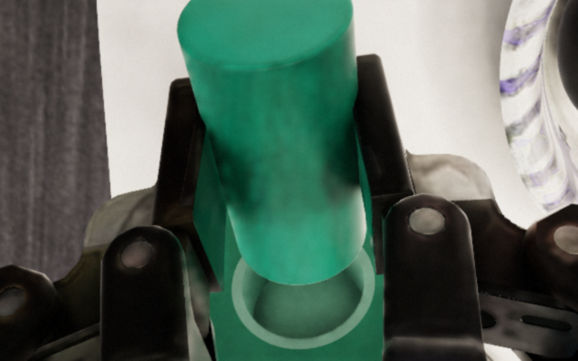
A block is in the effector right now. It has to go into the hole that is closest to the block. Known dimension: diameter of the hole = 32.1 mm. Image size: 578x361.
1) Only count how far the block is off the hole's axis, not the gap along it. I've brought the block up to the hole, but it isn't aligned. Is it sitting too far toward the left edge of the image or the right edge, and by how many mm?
The right edge, 2.2 mm

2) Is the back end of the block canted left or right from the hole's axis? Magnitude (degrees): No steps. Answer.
right, 1°

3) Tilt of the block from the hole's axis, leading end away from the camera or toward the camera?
toward

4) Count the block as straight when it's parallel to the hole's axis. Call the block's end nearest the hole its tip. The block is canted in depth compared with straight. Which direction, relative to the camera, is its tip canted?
Toward the camera

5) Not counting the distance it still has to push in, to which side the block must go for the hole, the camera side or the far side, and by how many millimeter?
To the far side, 4.9 mm.

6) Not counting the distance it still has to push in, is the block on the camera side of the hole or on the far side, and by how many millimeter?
On the camera side, 4.9 mm.

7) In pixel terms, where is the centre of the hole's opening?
(302, 281)

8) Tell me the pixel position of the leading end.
(301, 232)

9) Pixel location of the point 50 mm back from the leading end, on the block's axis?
(270, 50)

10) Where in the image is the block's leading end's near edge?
(312, 285)

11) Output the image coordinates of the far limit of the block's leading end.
(291, 185)

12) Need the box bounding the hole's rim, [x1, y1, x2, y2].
[242, 230, 363, 338]

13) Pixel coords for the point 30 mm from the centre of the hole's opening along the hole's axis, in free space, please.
(287, 215)

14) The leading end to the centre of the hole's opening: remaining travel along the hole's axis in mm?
29.3 mm

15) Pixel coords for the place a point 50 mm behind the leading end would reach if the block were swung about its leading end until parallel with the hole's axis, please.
(267, 63)

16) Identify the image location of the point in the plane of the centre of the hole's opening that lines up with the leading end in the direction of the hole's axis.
(314, 296)
